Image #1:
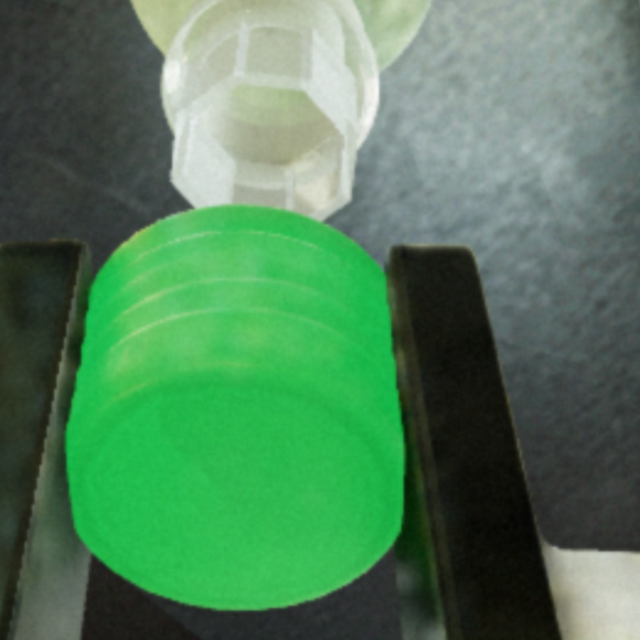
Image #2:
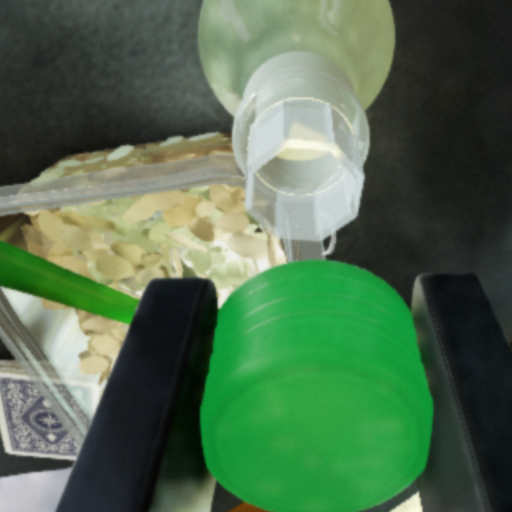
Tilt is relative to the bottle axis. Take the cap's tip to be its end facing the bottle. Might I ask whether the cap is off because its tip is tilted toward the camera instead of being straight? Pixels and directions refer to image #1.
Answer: Yes
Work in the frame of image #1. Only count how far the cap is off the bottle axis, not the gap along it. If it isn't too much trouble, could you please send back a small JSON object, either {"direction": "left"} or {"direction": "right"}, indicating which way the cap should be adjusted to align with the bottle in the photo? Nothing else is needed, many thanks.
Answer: {"direction": "right"}
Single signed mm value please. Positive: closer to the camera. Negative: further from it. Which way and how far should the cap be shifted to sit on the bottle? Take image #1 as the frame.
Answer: -1.6
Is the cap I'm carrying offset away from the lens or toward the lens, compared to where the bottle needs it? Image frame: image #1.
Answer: It's offset toward the lens.
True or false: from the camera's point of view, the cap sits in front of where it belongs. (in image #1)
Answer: True
